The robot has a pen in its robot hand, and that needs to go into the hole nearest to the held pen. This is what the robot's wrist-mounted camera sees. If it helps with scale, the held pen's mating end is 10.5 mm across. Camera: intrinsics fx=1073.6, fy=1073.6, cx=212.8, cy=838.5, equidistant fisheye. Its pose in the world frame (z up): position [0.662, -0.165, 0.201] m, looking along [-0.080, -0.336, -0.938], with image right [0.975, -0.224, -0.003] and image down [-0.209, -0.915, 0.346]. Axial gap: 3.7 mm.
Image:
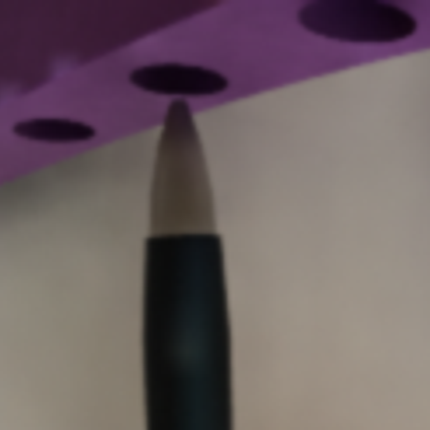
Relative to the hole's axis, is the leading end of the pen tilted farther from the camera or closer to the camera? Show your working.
If it were straight, the pen would be seen about 71° from end-on
It's seen about 79° from end-on
Its rear end leans 79 - 71 = 8° farther from the camera, so its leading end points closer to the camera
Answer: closer

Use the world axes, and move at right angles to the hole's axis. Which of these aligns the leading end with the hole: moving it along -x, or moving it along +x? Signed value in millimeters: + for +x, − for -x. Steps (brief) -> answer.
Move right ≈ -0.2 mm, along [0.95, -0.30, -0.06]
Move farther from the camera ≈ 3.2 mm, along [-0.06, 0.02, -1.00]
x: -0.2 × 0.95 + 3.2 × -0.06 = -0.4 mm
Answer: -0.4

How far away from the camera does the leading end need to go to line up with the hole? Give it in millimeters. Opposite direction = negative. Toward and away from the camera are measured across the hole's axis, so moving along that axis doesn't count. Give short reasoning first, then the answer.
Leading end at (178, 99), hole at (178, 80)
Gap along the axis ≈ 3.7 mm
Pushed straight in, it lands at (180, 72)
Its miss has a component of 8.5 px closer to the camera
Scale that way ≈ 2.67 px/mm
Offset = 8.5 / 2.67 = 3.2 mm
Answer: 3.2

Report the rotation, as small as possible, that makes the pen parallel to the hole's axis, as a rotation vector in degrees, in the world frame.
[-8, 2, -6]

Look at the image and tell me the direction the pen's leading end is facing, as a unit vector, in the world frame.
[0.19, 0.97, 0.14]

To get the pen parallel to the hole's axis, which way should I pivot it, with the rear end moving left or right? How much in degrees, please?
left, 6 degrees

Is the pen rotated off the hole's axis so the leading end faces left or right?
left

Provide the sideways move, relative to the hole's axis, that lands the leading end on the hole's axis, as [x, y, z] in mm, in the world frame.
[-0.4, 0.1, -3.2]
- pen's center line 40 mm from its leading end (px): (189, 416)
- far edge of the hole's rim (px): (177, 95)
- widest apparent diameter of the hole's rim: 99 px
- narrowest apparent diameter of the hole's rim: 31 px
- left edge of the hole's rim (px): (128, 77)
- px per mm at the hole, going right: 8.3
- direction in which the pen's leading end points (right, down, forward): [-0.03, -0.88, -0.48]
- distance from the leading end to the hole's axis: 3.2 mm
